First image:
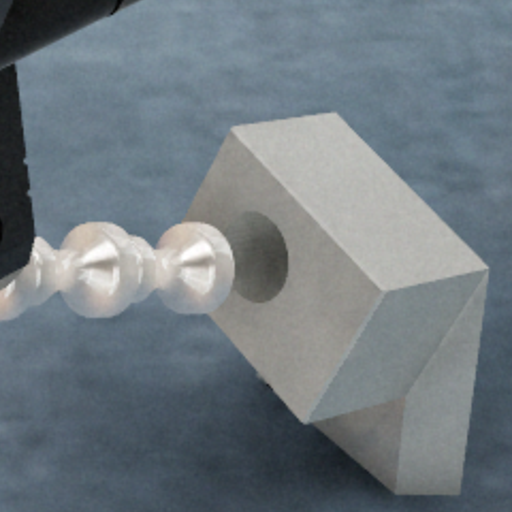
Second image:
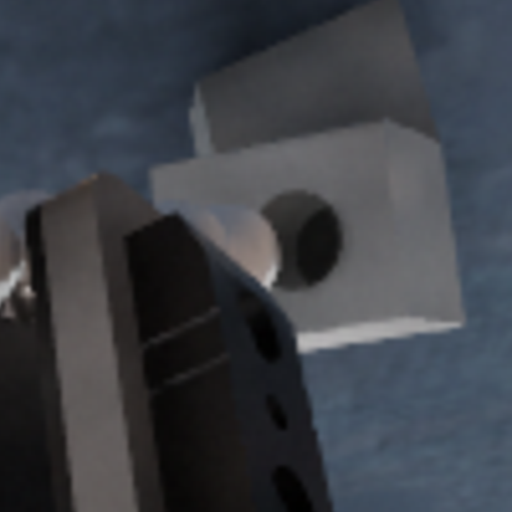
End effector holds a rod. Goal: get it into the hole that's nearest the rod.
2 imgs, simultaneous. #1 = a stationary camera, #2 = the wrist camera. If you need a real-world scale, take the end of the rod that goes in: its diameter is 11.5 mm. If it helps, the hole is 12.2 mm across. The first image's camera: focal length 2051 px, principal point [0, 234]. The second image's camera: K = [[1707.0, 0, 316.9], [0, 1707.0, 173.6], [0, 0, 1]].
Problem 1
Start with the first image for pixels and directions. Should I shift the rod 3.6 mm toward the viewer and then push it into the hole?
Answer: Not yet. That move goes the wrong way. Swing the rod's back end 7° toward the bottom of the picture, pivoting on its leading end. Move the rod 3.6 mm away from the viewer. Then guide it straight in.
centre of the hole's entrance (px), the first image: [254, 257]
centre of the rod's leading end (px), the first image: [205, 268]
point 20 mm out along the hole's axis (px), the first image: [144, 278]
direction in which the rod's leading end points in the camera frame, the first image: [0.78, 0.00, 0.63]
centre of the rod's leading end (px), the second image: [234, 255]
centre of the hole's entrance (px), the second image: [295, 240]
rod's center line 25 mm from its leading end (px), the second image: [147, 256]
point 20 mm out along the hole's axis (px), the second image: [222, 223]
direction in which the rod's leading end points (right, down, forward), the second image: [0.30, 0.04, 0.95]
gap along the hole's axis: 12.6 mm
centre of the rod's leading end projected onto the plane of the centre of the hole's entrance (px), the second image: [279, 264]
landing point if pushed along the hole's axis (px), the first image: [273, 254]
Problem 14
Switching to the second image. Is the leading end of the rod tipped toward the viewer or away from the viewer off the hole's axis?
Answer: away
